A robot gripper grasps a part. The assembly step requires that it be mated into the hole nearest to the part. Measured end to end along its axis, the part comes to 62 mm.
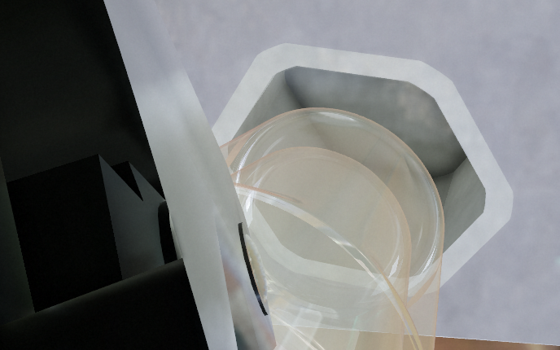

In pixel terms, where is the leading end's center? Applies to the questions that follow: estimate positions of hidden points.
(334, 208)
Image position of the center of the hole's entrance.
(351, 177)
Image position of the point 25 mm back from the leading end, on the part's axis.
(279, 291)
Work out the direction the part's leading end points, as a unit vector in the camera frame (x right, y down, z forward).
[0.35, -0.34, 0.88]
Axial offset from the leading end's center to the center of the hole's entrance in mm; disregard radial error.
12.4 mm
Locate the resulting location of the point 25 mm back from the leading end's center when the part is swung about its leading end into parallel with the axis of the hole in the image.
(284, 319)
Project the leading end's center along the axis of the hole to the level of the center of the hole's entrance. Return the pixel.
(354, 164)
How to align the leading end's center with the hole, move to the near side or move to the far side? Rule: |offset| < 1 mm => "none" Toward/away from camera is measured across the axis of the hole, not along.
far side
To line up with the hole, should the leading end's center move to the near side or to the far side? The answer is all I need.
far side
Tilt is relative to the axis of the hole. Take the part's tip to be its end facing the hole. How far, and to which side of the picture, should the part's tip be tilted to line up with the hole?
5° to the left
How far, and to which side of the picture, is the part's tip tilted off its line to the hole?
5° to the right
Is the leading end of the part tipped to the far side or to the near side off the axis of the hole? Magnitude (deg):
far side, 10°
